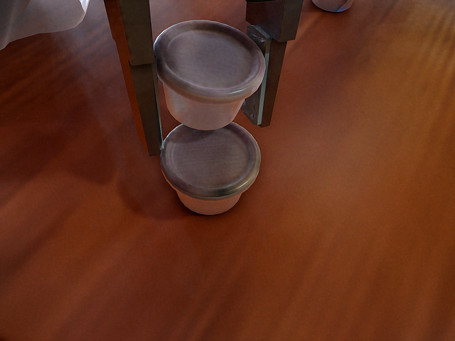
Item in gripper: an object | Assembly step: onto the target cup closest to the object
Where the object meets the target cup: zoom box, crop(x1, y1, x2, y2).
crop(60, 0, 300, 240)
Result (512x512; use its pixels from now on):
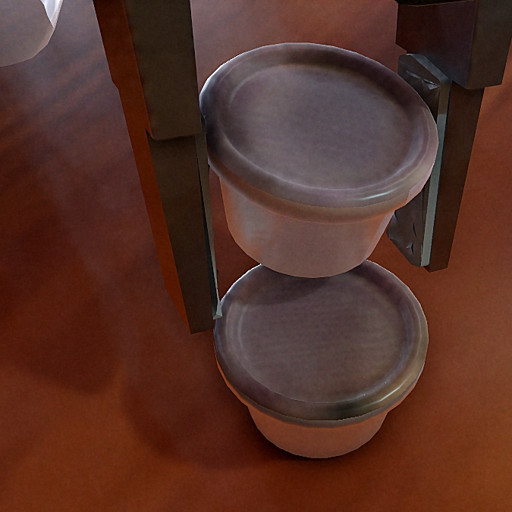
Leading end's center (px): (303, 221)
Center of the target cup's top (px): (321, 325)
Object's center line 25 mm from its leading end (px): (320, 118)
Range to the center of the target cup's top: 14.7 cm
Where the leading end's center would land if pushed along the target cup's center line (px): (303, 250)
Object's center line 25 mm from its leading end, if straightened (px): (304, 113)
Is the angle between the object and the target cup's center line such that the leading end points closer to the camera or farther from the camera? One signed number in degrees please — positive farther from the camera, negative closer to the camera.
+2
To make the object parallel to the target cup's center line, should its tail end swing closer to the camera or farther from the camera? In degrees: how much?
Farther, 2 deg
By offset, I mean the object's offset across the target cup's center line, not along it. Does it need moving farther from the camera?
No.
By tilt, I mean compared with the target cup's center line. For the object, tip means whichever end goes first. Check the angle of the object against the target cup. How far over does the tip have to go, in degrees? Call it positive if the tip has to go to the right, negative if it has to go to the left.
+6°
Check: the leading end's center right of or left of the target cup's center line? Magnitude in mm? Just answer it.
Left, 4.0 mm
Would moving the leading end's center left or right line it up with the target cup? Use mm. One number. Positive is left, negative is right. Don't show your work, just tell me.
-4.0
